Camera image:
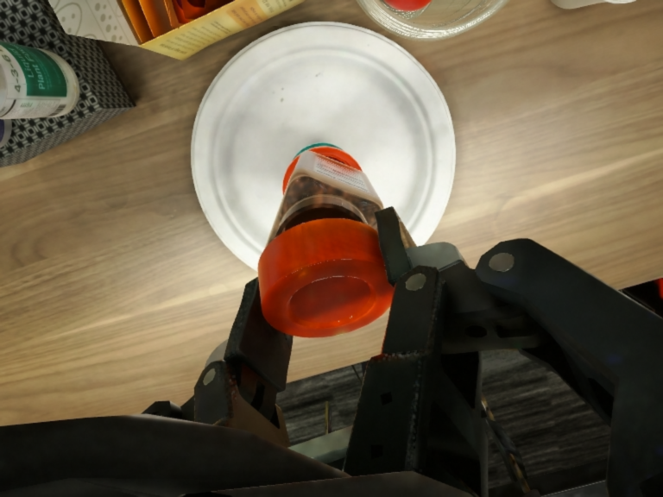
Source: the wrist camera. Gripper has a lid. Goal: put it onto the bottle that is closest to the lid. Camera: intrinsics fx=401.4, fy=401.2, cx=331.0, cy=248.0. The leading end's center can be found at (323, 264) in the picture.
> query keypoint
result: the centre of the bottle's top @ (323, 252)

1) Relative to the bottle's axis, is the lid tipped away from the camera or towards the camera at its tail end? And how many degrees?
Away, 28.6°
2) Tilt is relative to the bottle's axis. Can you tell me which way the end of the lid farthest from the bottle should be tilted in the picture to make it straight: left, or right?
Left
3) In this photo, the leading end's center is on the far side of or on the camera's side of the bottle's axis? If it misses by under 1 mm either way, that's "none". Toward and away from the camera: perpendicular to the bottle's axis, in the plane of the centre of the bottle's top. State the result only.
none
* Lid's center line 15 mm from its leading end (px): (331, 301)
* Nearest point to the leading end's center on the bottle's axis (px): (323, 264)
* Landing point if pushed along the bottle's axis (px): (323, 252)
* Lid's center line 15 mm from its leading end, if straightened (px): (323, 283)
